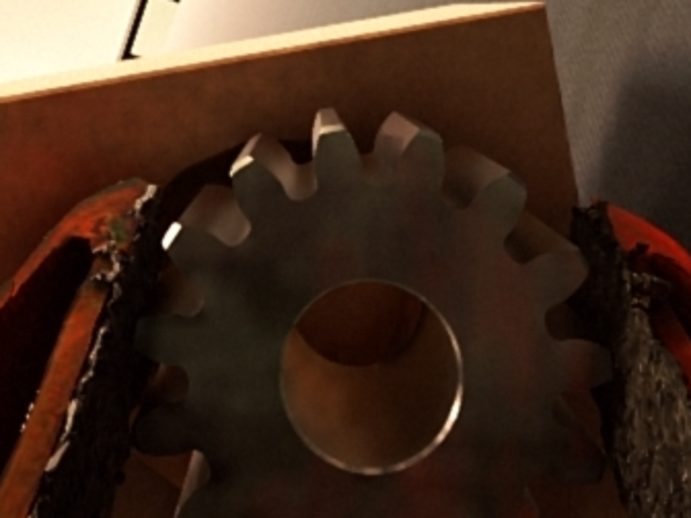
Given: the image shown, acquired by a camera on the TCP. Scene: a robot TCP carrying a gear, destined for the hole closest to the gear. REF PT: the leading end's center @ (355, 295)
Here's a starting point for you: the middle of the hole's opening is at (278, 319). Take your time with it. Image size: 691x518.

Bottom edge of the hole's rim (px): (277, 509)
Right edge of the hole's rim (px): (445, 306)
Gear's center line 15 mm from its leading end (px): (363, 337)
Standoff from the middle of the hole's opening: 7.9 mm
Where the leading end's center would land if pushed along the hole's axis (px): (336, 275)
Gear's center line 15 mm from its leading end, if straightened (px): (400, 342)
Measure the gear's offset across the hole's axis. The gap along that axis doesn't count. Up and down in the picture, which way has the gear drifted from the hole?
Up
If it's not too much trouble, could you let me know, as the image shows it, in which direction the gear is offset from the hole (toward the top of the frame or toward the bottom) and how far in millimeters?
Toward the top of the frame, 4.7 mm
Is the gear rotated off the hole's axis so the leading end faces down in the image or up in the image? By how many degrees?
2 degrees down
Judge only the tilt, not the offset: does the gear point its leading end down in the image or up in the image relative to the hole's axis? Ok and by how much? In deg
2 degrees down
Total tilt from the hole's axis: 14 degrees
